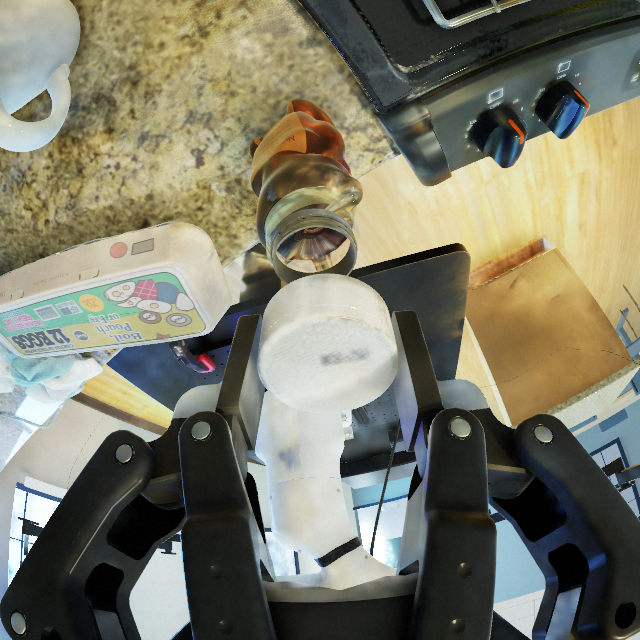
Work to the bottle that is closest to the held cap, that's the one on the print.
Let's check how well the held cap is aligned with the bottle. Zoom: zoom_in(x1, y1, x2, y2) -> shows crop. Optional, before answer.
zoom_in(230, 190, 480, 440)
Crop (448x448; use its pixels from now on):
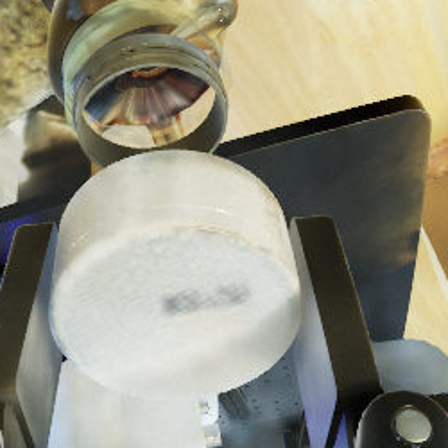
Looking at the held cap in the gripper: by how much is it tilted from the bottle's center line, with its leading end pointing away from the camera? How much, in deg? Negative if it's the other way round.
+13
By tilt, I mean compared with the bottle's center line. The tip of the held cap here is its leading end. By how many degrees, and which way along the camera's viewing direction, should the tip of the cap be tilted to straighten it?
13° toward the camera
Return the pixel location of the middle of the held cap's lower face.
[172, 249]
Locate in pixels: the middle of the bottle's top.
[152, 126]
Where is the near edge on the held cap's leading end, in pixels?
[158, 149]
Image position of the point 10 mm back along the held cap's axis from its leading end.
[174, 287]
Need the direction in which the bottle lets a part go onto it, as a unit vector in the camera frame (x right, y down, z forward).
[-0.11, -0.77, 0.63]
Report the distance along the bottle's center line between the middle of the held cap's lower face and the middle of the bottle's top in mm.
33.5 mm
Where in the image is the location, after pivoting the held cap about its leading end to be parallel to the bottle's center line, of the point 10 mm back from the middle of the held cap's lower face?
[180, 295]
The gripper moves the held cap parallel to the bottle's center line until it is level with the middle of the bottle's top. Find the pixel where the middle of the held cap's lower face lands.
[153, 127]
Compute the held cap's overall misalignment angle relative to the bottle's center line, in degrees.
14
